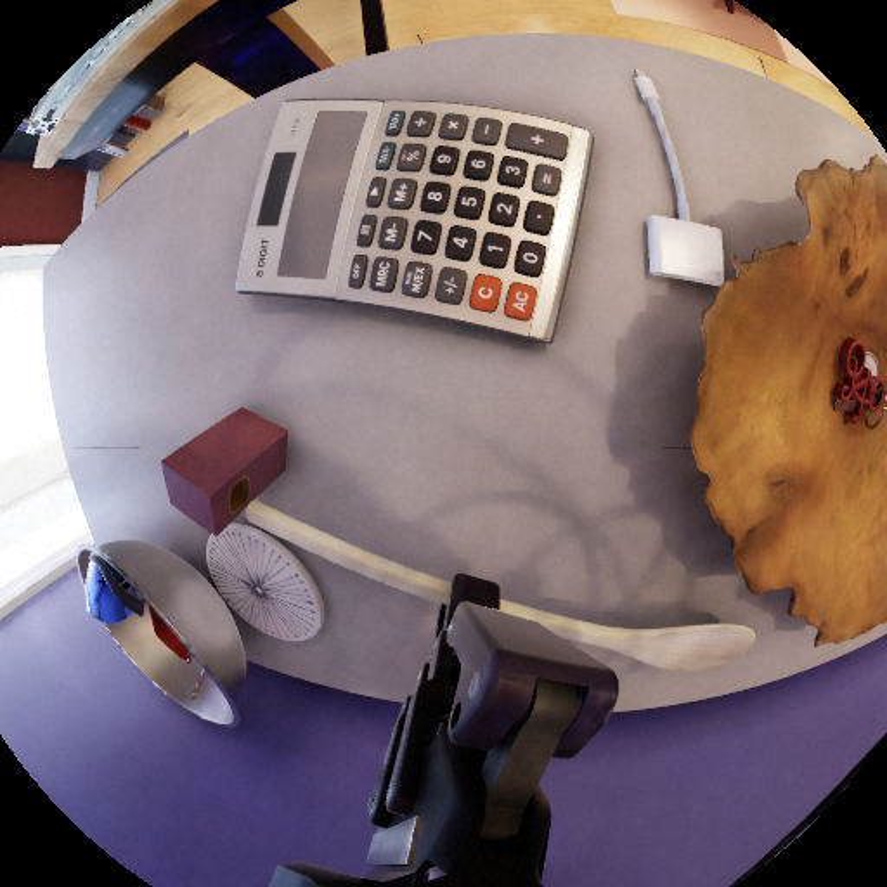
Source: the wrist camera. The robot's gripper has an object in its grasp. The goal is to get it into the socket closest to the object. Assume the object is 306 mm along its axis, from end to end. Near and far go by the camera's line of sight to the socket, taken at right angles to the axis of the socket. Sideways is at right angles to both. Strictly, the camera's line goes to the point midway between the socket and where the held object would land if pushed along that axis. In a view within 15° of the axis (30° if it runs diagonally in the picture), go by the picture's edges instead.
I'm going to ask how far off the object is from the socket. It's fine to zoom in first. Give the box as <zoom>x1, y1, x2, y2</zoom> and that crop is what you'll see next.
<zoom>180, 410, 360, 590</zoom>
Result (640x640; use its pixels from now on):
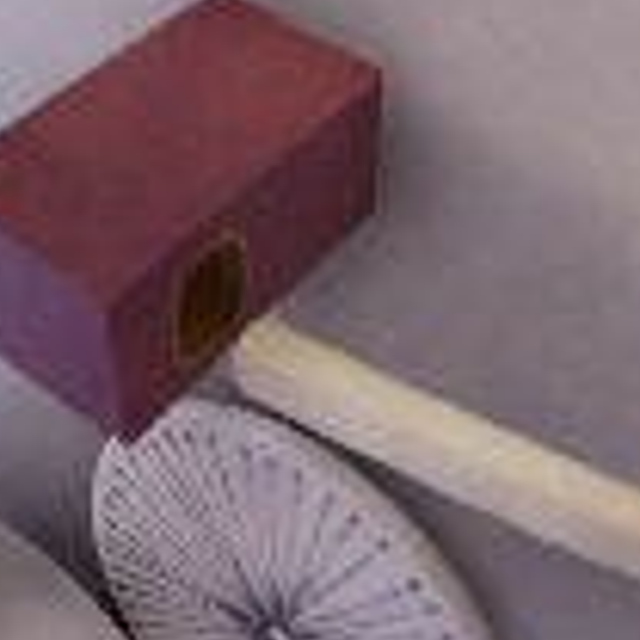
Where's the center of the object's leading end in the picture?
x=248, y=352
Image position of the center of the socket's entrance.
x=211, y=300
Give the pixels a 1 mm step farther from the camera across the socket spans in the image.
3.5
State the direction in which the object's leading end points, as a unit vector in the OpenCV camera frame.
[-0.94, -0.33, 0.01]
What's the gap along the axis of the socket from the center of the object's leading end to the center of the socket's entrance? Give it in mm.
7 mm
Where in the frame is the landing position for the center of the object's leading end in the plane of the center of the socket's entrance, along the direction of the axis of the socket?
x=212, y=330
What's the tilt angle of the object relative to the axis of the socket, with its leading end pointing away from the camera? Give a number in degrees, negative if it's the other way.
-1
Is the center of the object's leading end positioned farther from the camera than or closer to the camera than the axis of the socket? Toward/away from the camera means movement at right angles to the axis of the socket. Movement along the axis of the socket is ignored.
farther
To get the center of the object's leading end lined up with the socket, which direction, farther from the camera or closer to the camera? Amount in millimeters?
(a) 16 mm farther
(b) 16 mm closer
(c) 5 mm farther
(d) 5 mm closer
d
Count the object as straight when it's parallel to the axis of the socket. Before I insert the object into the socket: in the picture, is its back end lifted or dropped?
Lifted
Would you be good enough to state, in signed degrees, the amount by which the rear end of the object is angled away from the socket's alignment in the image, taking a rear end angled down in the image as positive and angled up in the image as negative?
-5°
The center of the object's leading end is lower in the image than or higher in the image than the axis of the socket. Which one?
lower
